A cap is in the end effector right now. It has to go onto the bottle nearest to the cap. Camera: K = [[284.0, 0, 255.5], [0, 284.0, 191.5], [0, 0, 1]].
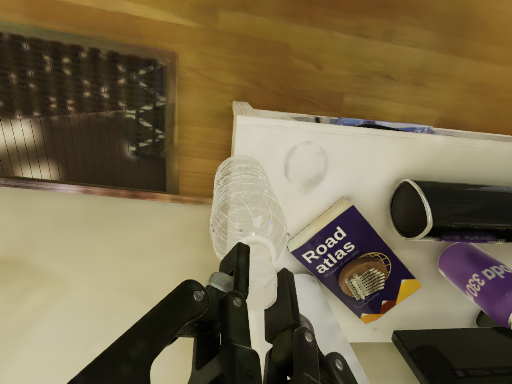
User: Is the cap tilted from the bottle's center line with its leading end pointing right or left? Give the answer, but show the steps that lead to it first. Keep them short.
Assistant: Leading end at [252, 277]
10 mm back along its center line: [251, 291]
If it were straight, that would be at [254, 288]
The difference has a component of 3.2 px left
At about 1.79 px/mm, that's 3.2 / 1.79 = 1.8 mm
Its back end leans asin(1.8 / 10) = 10° that way, so its leading end points right
Final answer: right
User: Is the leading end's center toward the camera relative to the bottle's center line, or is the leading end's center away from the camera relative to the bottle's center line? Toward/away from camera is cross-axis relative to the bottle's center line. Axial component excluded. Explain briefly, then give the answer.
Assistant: Leading end at [252, 277], bottle at [254, 267]
Gap along the axis ≈ 16.0 mm
Pushed straight on, it lands at [250, 261]
Its miss has a component of 7.1 px toward the camera
Scale that way ≈ 1.29 px/mm
Offset = 7.1 / 1.29 = 5.5 mm
Final answer: toward
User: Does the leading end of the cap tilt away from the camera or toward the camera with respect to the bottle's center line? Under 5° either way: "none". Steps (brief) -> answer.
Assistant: Leading end at [252, 277]
10 mm back along its center line: [251, 291]
If it were straight, that would be at [254, 288]
The difference has a component of 2.6 px away from the camera
At about 1.43 px/mm, that's 2.6 / 1.43 = 1.8 mm
Its back end leans asin(1.8 / 10) = 10° that way, so its leading end points toward the camera
Final answer: toward
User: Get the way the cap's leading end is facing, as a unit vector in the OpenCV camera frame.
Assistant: [0.06, -0.54, 0.84]
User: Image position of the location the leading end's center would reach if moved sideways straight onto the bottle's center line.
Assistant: [257, 283]
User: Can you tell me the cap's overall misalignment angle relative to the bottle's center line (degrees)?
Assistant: 15°
